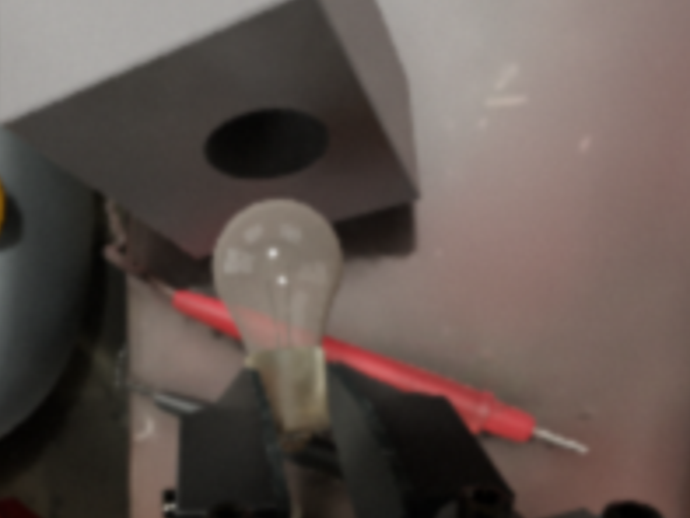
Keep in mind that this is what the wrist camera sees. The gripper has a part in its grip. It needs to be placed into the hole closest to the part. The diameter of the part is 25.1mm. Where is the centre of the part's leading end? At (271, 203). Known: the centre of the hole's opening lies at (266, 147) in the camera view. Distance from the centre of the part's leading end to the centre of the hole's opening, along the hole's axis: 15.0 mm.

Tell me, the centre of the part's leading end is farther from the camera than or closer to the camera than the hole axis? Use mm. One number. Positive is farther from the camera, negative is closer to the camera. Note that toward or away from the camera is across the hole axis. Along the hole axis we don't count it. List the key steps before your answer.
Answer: Leading end at (271, 203), hole at (266, 147)
Gap along the axis ≈ 15.0 mm
Pushed straight in, it lands at (266, 133)
Its miss has a component of 13.9 px closer to the camera
Scale that way ≈ 2.76 px/mm
Offset = 13.9 / 2.76 = 5.0 mm
So: -5.0

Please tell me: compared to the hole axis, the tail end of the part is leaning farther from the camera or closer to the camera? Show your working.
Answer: If it were straight, the part would be seen about 63° from end-on
It's seen about 71° from end-on
Its tail end leans 71 - 63 = 8° farther from the camera, so its leading end points closer to the camera
So: Farther
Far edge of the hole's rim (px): (268, 178)
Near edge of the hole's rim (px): (263, 109)
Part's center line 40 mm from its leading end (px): (290, 407)
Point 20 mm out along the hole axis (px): (273, 238)
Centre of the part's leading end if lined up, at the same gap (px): (271, 215)
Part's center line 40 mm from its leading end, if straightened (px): (286, 404)
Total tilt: 8°
